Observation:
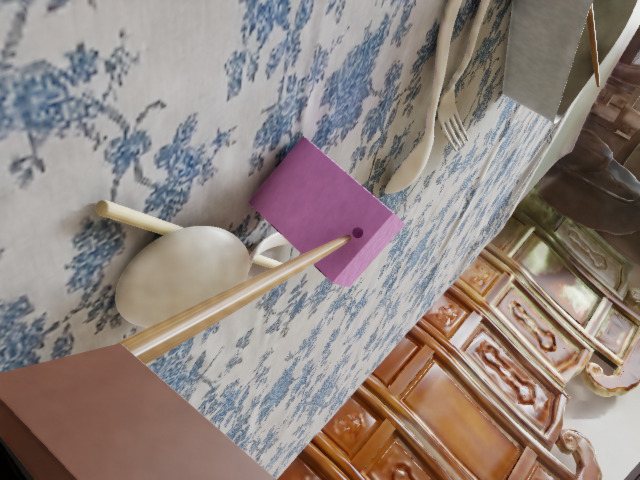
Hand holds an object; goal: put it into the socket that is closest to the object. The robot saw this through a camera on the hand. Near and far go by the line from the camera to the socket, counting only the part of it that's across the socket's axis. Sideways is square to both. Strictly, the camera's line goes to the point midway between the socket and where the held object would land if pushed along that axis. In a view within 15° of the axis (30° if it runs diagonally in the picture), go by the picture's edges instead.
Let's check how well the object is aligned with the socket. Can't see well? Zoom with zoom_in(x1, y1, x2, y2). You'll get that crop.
zoom_in(300, 200, 400, 300)
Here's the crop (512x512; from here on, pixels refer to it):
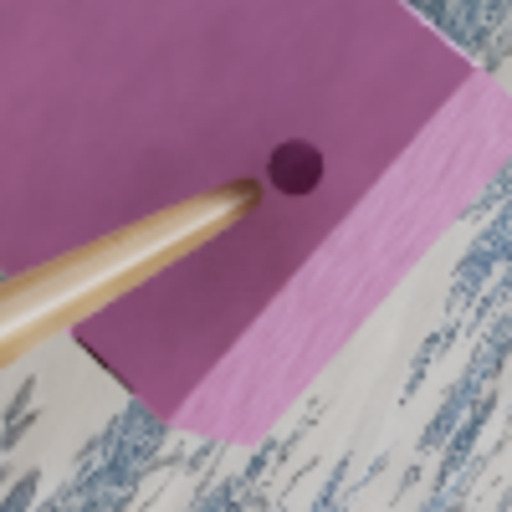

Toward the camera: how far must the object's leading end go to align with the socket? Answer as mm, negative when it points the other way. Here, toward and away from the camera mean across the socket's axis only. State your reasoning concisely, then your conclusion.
Leading end at (250, 191), socket at (295, 167)
Gap along the axis ≈ 1.5 mm
Pushed straight in, it lands at (254, 193)
Its miss has a component of 22.4 px away from the camera
Scale that way ≈ 10.71 px/mm
Offset = 22.4 / 10.71 = 2.1 mm
Answer: 2.1

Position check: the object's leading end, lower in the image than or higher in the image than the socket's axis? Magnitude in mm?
Lower, 3.9 mm

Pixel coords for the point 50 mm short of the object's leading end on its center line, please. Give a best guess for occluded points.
(64, 291)

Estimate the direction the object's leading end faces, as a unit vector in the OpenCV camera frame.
[0.32, -0.15, 0.94]

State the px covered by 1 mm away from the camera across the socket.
10.7
